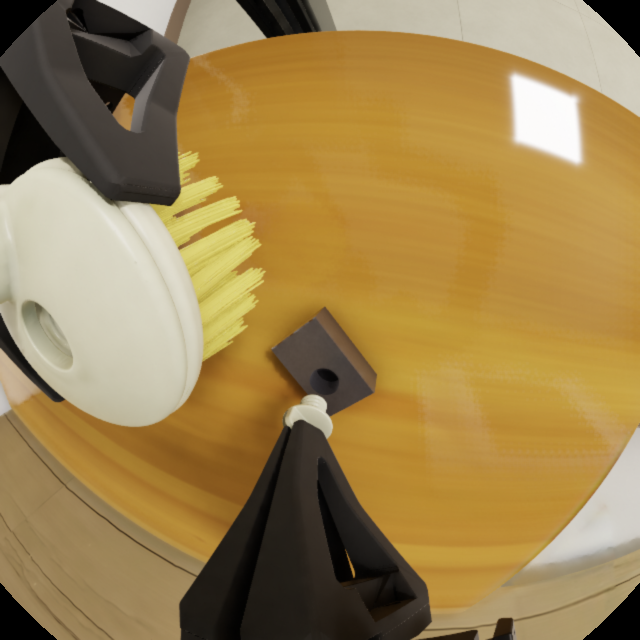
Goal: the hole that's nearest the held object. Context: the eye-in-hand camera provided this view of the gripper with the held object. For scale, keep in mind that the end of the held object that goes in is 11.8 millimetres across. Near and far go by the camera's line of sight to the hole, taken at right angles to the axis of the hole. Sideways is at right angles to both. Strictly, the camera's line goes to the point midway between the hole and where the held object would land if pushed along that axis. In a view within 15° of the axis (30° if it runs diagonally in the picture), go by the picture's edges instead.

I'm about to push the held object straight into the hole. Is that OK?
Not yet. Swing the held object's back end 5 degrees to the left, pivoting on its leading end. Shift the held object 2 mm toward the viewer. Then guide it straight in.

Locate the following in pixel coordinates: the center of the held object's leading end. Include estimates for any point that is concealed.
[314, 403]

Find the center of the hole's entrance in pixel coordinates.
[324, 382]

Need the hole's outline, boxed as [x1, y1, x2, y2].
[309, 368, 339, 394]

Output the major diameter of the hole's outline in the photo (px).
30

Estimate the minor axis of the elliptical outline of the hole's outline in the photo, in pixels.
26

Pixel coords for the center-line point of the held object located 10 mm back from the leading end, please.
[310, 417]

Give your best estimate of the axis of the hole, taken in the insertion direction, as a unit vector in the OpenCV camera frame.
[0.23, -0.28, 0.93]

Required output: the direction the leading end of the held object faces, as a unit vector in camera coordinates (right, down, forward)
[0.16, -0.32, 0.93]

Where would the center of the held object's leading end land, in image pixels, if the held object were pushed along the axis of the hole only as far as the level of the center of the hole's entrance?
[323, 385]

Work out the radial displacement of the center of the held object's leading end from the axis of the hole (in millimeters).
2
